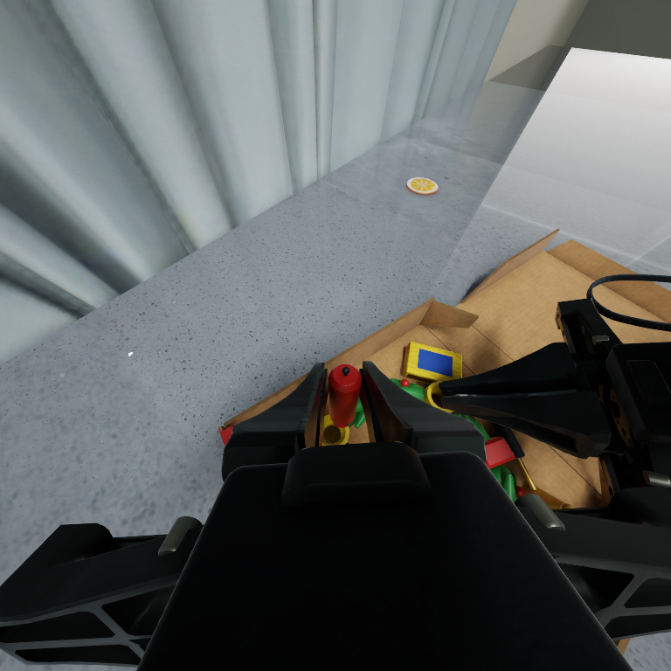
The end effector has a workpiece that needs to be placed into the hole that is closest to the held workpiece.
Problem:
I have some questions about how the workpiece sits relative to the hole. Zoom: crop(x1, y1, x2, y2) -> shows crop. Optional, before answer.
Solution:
crop(280, 370, 380, 470)
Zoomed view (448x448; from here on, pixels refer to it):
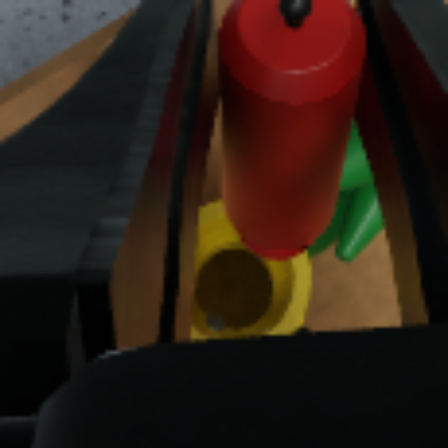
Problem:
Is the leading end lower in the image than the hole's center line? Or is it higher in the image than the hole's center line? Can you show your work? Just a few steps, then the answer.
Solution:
Leading end at (276, 222), hole at (234, 277)
Gap along the axis ≈ 13.7 mm
Pushed straight in, it lands at (272, 238)
Its miss has a component of 39.3 px up in the image
Scale that way ≈ 6.86 px/mm
Offset = 39.3 / 6.86 = 5.7 mm
=> higher
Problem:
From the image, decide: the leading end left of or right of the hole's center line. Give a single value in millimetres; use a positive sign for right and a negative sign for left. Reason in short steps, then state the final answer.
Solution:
Leading end at (276, 222), hole at (234, 277)
Gap along the axis ≈ 13.7 mm
Pushed straight in, it lands at (272, 238)
Its miss has a component of 38.0 px right
Scale that way ≈ 6.38 px/mm
Offset = 38.0 / 6.38 = 6.0 mm
=> 6.0
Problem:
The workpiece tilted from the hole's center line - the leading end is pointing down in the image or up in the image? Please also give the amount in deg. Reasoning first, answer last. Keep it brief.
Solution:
Leading end at (276, 222)
50 mm back along its center line: (292, 36)
If it were straight, that would be at (299, 131)
The difference has a component of 97.8 px up in the image
At about 9.32 px/mm, that's 97.8 / 9.32 = 10.5 mm
Its upper end leans asin(10.5 / 50) = 12° that way, so its leading end points down in the image
=> 12 degrees down
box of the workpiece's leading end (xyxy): [235, 182, 317, 264]
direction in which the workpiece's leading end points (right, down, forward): [-0.01, 0.68, 0.73]
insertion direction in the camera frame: [-0.02, 0.52, 0.86]
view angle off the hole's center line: 7 degrees
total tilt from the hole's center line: 12 degrees
